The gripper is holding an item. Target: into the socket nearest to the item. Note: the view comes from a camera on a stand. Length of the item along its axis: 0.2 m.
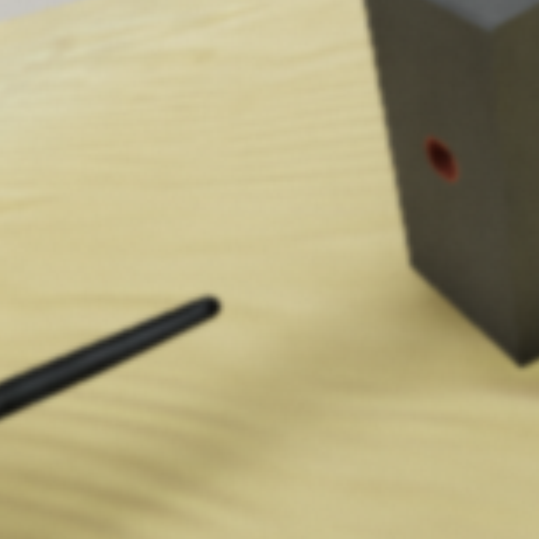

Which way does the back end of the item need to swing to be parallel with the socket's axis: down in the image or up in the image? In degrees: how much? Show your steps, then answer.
Leading end at [219, 302]
20 mm back along its center line: [80, 363]
If it were straight, that would be at [85, 373]
The difference has a component of 10.7 px up in the image
At about 7.71 px/mm, that's 10.7 / 7.71 = 1.4 mm
Its back end leans asin(1.4 / 20) = 4° that way, so its leading end points down in the image
So: down, 4 degrees
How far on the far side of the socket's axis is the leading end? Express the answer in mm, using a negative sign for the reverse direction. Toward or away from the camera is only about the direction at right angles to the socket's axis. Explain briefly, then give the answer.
Leading end at [219, 302], socket at [441, 159]
Gap along the axis ≈ 34.5 mm
Pushed straight in, it lands at [458, 176]
Its miss has a component of 10.5 px toward the camera
Scale that way ≈ 3.09 px/mm
Offset = 10.5 / 3.09 = 3.4 mm
So: -3.4
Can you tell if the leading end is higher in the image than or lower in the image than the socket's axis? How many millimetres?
lower, 2.9 mm
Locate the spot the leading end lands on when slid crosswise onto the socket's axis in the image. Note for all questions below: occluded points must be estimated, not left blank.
[206, 283]
